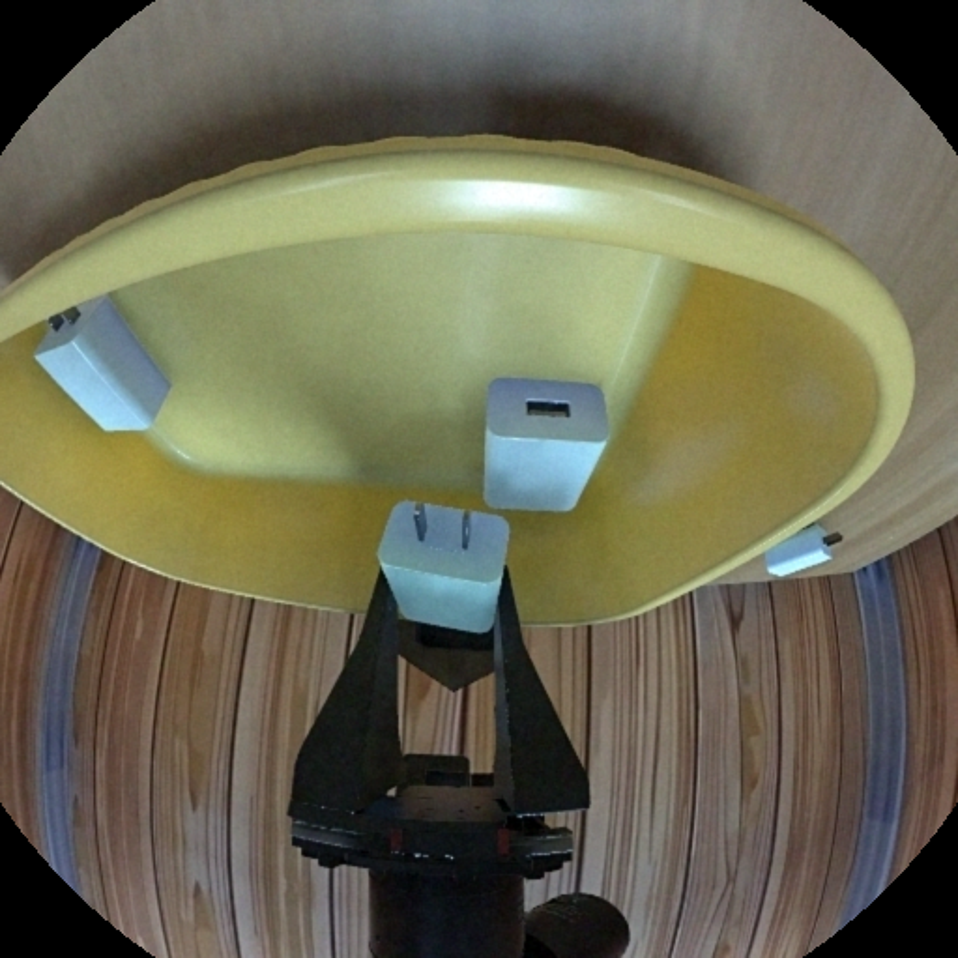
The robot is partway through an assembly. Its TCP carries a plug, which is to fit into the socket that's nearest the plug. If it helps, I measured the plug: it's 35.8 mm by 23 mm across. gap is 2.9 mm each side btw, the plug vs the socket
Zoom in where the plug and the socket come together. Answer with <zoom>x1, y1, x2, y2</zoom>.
<zoom>360, 490, 570, 700</zoom>
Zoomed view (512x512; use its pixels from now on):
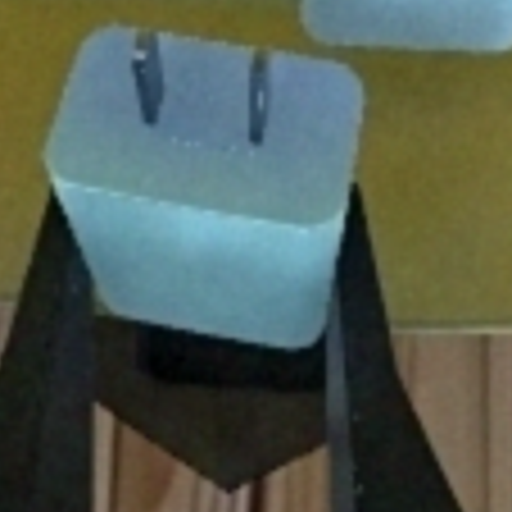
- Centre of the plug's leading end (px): (219, 267)
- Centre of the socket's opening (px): (239, 318)
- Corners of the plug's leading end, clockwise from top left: (130, 184), (340, 222), (318, 354), (94, 311)
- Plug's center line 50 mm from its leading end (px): (204, 111)
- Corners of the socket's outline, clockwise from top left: (144, 243), (343, 255), (338, 393), (131, 380)
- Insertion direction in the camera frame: [0.00, 0.47, 0.88]
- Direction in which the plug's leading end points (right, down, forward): [-0.03, 0.62, 0.78]
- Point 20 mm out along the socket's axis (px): (234, 304)
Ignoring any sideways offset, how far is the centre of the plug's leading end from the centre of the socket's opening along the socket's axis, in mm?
Hard to tell when looking along the axis: probably 27 to 48 mm. A side view would settle it.
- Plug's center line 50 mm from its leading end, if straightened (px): (190, 183)
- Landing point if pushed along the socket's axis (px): (234, 307)
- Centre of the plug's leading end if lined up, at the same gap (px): (225, 281)
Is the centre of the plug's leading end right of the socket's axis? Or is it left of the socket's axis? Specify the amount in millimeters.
Left, 1.0 mm
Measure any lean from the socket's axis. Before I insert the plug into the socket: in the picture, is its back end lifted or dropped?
Lifted
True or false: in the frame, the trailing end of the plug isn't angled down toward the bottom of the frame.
True
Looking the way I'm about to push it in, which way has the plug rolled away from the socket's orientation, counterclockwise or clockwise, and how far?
Clockwise, 7°.
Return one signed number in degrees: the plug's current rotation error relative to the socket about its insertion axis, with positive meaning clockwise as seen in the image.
7
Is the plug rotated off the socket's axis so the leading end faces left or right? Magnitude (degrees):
Left, 1 degree
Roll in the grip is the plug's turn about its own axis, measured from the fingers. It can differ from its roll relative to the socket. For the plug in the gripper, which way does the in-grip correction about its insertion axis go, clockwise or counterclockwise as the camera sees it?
counterclockwise
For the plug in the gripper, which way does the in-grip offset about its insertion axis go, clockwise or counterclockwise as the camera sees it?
clockwise
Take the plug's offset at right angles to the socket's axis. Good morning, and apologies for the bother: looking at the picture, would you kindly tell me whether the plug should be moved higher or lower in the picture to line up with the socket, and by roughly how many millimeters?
Lower, by 2.3 mm
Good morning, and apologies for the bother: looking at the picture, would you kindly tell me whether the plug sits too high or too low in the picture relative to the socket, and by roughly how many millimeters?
Too high, by 2.3 mm
